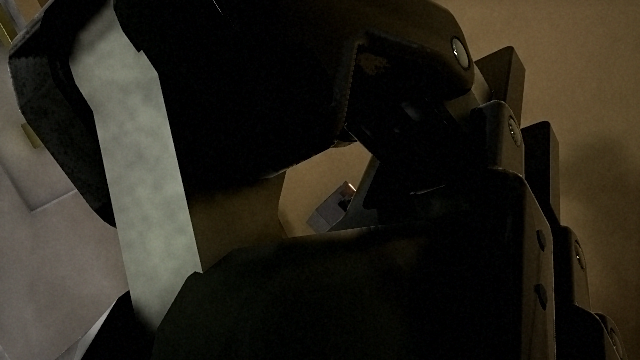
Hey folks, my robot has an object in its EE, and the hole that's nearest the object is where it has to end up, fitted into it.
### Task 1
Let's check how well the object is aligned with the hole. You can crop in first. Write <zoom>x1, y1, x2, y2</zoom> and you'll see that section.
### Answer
<zoom>280, 160, 380, 260</zoom>
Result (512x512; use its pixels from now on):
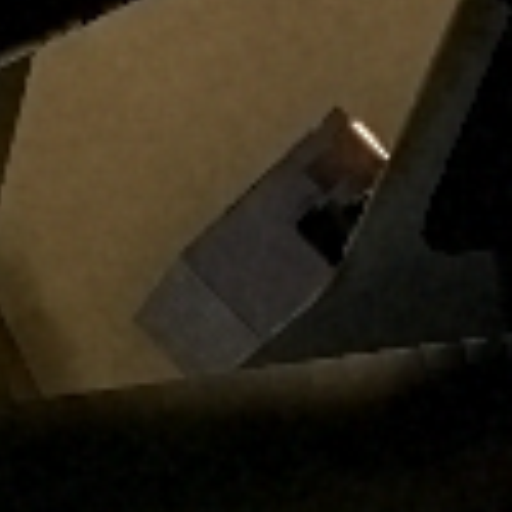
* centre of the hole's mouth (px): (375, 275)
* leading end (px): (356, 220)
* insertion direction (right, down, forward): [-0.12, 0.20, 0.97]
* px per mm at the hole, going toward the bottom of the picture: 9.4
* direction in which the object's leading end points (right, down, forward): [-0.12, 0.18, 0.98]
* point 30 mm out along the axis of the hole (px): (432, 230)

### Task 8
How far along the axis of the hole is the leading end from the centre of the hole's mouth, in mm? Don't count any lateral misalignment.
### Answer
Can't tell exactly when looking along the axis: roughly 0 to 16 mm. A side view would help.
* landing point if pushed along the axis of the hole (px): (353, 223)
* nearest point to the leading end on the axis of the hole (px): (378, 272)

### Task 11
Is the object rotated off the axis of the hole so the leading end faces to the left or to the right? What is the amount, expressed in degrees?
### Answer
Hard to tell from this view: somewhere between 13 degrees left and 22 degrees right. A closer look or another angle would help.

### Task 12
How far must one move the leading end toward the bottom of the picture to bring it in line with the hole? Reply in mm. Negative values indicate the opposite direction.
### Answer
5.5

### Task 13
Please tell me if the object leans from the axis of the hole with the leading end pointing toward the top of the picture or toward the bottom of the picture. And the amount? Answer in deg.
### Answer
Can't tell exactly from this view: somewhere between 6 degrees up and 29 degrees down. A closer look or another angle would help.
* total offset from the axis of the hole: 5.9 mm
